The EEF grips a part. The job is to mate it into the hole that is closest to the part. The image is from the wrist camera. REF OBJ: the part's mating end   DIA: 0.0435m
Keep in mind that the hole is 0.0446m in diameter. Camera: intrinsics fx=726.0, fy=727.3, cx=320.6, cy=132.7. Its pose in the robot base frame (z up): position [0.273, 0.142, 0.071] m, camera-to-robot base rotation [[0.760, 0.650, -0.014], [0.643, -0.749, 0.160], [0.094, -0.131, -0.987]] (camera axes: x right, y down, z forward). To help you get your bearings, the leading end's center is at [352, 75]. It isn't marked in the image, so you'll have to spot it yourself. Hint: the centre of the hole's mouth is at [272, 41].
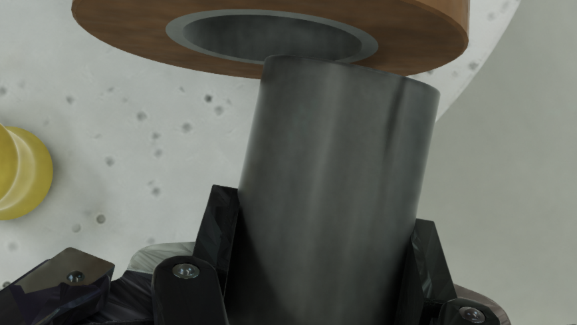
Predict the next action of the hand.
Swing the part's tail end 8° to the right and 6° nearer to the camera, pivoting on its leading end. Move the part 20 mm to the left and 3 mm further from the camera. Then guide it straight in.
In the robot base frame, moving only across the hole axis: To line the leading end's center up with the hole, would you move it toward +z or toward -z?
-z
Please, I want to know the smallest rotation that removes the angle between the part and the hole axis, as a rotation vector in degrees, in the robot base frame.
[-6, -4, 7]
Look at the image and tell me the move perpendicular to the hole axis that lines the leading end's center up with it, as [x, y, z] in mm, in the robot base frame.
[-16.0, -11.9, -4.1]
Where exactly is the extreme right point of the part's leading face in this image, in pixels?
[439, 93]
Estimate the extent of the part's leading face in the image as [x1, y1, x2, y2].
[265, 54, 441, 94]
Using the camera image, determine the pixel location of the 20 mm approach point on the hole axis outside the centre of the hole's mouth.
[266, 121]
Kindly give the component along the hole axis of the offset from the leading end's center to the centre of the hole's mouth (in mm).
8 mm
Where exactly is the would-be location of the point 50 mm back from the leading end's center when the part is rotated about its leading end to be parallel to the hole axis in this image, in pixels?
[340, 284]
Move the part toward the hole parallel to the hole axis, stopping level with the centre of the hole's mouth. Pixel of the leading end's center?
[354, 44]
